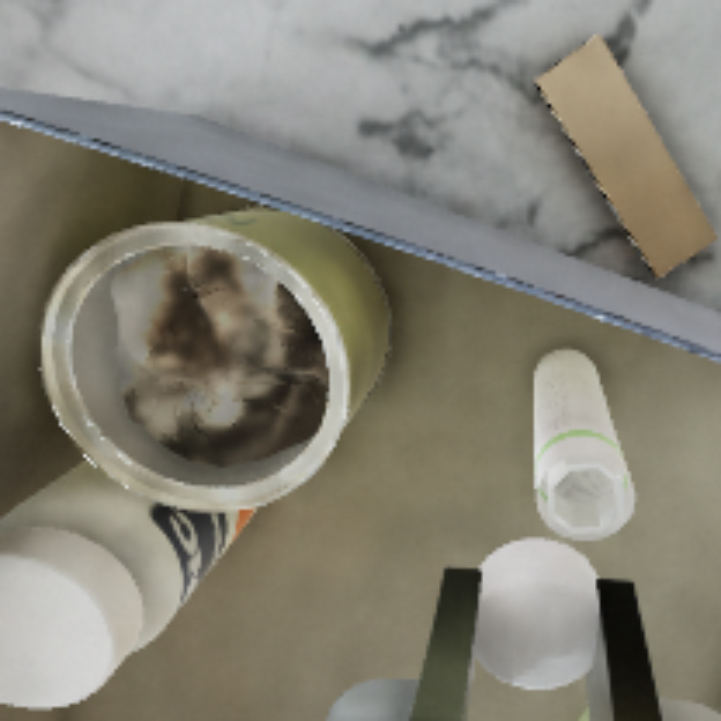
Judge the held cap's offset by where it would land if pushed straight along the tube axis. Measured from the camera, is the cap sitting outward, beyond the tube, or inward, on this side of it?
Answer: Outward
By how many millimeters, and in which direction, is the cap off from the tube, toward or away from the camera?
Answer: 2 mm away from the camera
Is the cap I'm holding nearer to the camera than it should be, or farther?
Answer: It's farther than it should be.
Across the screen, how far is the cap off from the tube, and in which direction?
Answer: 12 mm to the left
